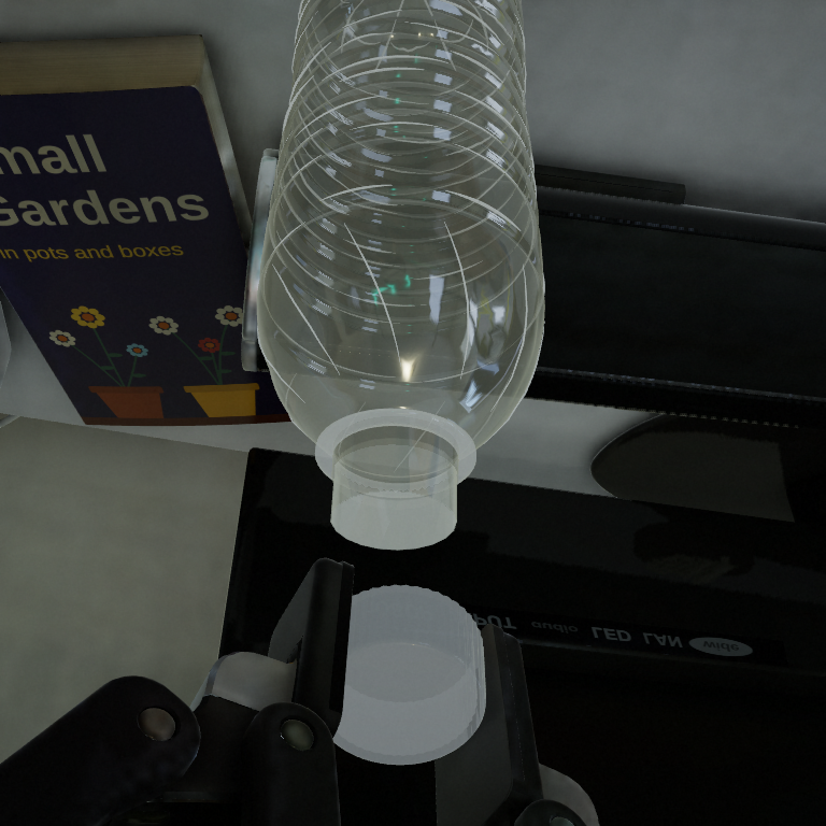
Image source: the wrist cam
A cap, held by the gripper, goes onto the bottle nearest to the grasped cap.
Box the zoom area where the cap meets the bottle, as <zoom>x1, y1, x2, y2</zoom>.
<zoom>200, 456, 570, 826</zoom>
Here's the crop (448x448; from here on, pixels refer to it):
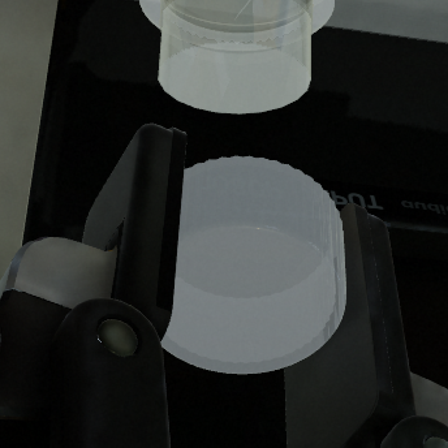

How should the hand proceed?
Swing the cap's back end 26.6° to the far side, pivoting on its leading end. Shift the cap 2 mm left and 1 mm to the near side. Then slide it straight on.

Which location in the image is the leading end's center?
(242, 234)

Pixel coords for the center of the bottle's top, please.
(234, 80)

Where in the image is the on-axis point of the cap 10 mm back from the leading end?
(241, 285)

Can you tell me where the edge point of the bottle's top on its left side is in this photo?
(157, 77)

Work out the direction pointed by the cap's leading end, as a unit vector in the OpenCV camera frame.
[0.01, -0.48, 0.88]

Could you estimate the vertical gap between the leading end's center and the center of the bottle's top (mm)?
25 mm

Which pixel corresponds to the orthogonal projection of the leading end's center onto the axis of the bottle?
(228, 232)

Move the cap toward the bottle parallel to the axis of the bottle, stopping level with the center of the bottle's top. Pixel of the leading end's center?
(246, 82)
